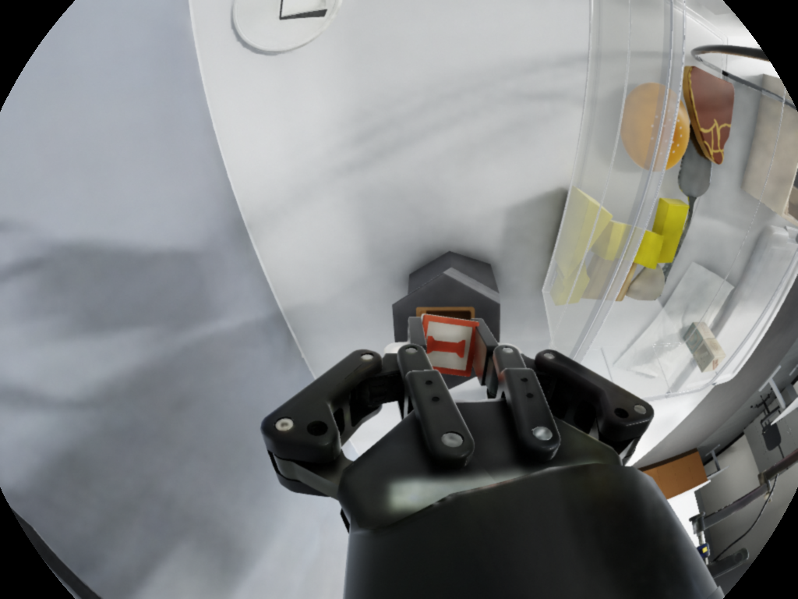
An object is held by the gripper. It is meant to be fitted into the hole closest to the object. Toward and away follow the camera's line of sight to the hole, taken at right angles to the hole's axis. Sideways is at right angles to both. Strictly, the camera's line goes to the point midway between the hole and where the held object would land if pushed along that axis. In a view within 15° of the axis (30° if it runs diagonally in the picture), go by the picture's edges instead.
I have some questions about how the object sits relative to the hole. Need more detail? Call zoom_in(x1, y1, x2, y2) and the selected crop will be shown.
zoom_in(390, 290, 500, 400)
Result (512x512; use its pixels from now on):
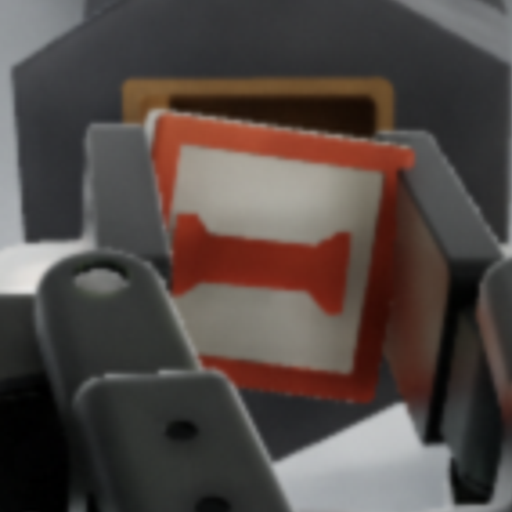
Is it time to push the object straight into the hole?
Not yet. Swing the object's back end 7.2° to the left and 19.9° away from the viewer, pivoting on its leading end. Turn it 9.9° anticlockwise, as seen from its back end. Then push it straight in.
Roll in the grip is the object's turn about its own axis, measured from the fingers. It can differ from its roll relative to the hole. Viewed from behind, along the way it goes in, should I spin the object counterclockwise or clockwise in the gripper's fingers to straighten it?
counterclockwise
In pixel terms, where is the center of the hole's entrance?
(258,211)
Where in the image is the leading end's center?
(241,235)
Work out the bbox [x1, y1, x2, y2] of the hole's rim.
[136, 95, 377, 324]
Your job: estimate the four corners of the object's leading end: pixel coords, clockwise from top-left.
(145,107), (368,140), (335,359), (112,329)
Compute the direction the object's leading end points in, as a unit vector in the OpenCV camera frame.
[0.04, 0.06, 1.00]
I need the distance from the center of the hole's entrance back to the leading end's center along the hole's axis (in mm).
11 mm
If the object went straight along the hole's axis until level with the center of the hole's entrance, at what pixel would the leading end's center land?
(254,211)
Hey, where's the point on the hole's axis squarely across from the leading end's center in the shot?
(245,235)
